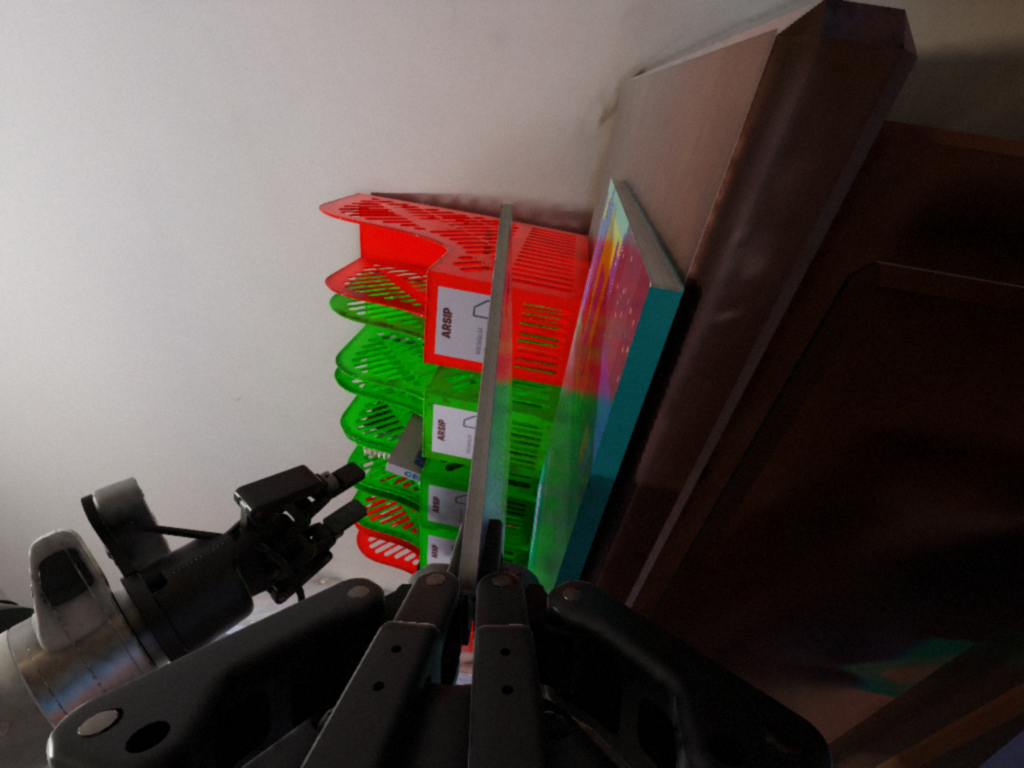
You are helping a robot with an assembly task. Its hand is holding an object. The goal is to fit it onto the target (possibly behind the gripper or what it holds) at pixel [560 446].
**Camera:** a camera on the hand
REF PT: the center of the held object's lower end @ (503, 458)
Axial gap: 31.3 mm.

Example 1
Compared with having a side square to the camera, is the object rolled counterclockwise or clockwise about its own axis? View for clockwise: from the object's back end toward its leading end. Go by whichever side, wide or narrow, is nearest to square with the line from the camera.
counterclockwise

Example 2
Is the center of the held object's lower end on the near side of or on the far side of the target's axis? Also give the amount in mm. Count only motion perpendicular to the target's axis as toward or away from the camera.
Can't tell exactly from this view: probably between 28.0 mm to the near side and 1.0 mm to the near side. I'd look again from closer, or from another side.

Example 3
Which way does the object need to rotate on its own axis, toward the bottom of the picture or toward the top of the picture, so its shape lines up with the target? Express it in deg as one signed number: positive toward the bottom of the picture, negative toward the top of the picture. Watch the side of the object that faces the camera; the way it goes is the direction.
-24

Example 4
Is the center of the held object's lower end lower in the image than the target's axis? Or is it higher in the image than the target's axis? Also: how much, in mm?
13.3 mm lower

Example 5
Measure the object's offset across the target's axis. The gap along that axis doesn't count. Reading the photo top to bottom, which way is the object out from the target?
Toward the bottom

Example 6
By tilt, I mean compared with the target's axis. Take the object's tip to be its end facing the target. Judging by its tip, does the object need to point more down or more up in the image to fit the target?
down

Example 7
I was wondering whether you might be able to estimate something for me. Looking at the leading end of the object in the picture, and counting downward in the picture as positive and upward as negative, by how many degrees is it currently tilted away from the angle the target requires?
-8°

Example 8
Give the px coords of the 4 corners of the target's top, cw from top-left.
(611, 176), (652, 280), (505, 739), (537, 488)

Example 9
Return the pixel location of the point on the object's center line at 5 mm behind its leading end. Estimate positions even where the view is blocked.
(495, 458)

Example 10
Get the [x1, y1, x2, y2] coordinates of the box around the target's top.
[505, 176, 652, 739]

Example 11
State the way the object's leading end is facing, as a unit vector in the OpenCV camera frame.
[1.00, 0.05, -0.03]

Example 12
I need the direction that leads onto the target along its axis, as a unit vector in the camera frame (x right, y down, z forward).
[0.98, 0.19, -0.05]

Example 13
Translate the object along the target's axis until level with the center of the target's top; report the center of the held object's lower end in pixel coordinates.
(557, 469)
